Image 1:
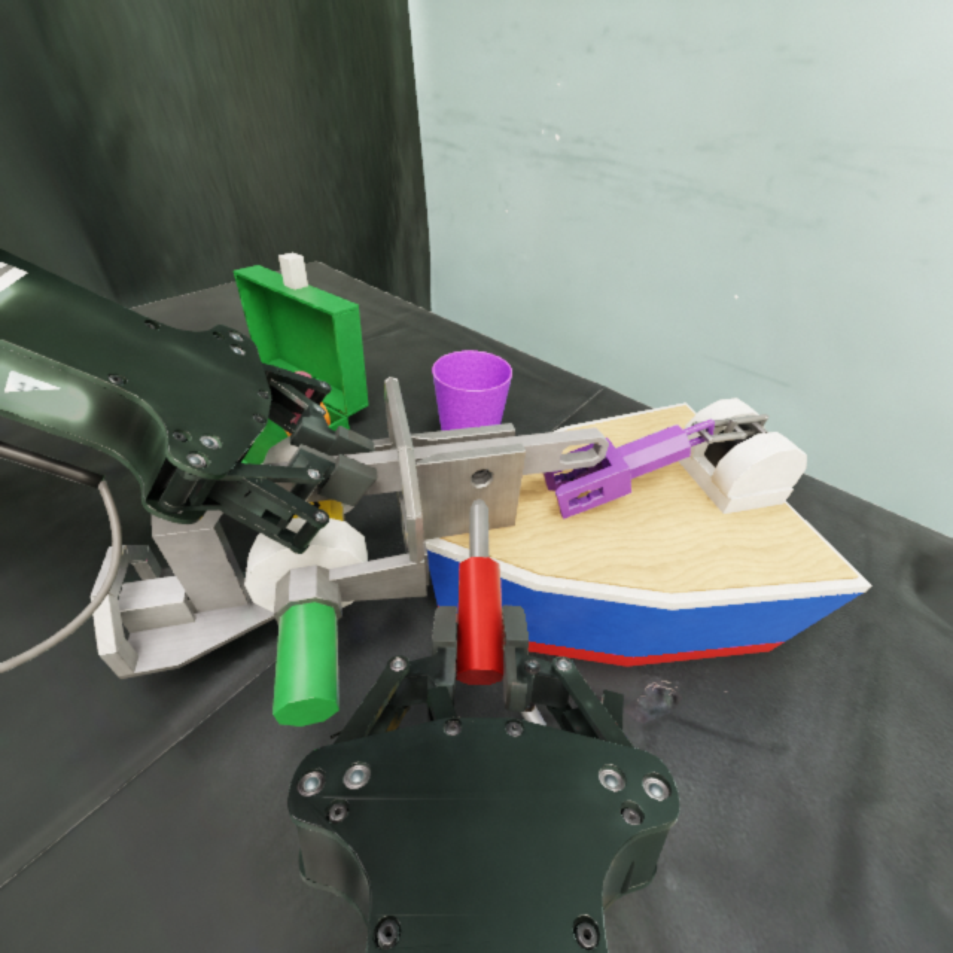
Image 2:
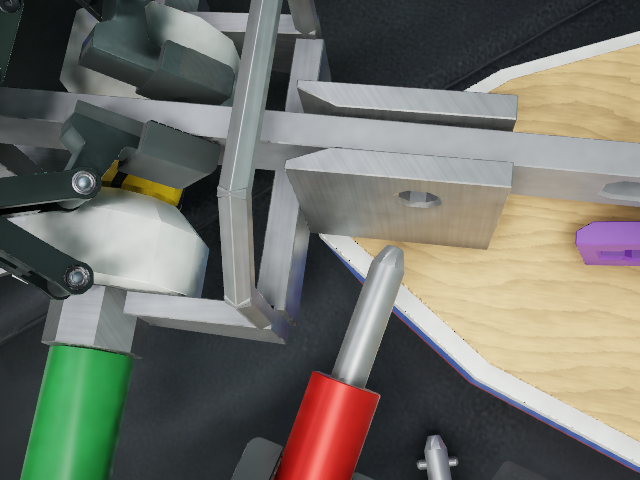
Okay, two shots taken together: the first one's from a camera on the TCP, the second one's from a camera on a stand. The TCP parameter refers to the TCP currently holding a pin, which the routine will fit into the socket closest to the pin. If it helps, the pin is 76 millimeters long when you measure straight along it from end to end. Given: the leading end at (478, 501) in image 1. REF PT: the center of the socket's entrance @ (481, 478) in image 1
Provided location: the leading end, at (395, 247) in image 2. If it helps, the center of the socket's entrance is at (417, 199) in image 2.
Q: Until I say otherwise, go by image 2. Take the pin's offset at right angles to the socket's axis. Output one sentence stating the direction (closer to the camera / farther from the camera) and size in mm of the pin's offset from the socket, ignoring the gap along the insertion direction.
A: The pin is 3.3 mm farther from the camera.
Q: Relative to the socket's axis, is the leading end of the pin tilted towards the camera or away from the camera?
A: towards
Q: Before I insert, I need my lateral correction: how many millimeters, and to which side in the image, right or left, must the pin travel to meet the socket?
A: 4.0 mm, right
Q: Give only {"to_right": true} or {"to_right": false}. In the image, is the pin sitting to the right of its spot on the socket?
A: {"to_right": false}
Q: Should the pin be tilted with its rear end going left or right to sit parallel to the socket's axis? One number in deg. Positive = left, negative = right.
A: -13
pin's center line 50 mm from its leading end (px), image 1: (479, 606)
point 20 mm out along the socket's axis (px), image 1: (493, 509)
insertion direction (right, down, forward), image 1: [-0.23, -0.67, 0.71]
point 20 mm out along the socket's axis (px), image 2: (408, 282)
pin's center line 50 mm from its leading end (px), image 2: (322, 452)
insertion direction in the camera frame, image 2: [0.14, -0.96, 0.26]
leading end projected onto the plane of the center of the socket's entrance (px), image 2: (400, 201)
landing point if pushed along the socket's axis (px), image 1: (473, 484)
